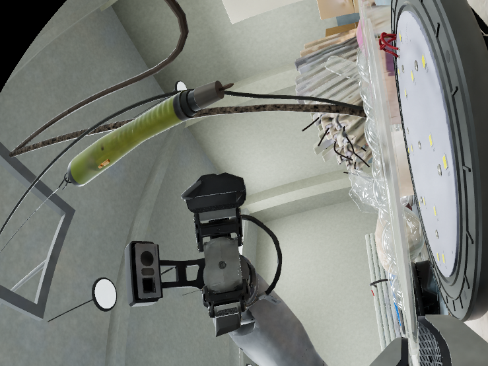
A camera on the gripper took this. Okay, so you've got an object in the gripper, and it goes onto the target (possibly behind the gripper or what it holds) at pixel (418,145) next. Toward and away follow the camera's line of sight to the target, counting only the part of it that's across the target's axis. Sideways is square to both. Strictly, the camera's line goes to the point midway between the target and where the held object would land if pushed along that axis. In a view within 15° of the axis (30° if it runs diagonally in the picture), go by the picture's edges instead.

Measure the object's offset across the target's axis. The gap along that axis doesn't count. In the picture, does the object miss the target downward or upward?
It misses downward in the picture.
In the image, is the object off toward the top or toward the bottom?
Bottom
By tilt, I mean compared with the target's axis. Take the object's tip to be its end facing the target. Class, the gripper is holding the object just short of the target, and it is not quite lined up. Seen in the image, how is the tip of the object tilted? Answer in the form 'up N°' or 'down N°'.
down 2°
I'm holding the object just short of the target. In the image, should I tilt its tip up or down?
Up
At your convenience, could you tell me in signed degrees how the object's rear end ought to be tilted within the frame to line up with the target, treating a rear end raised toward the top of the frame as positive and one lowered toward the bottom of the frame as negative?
-2°
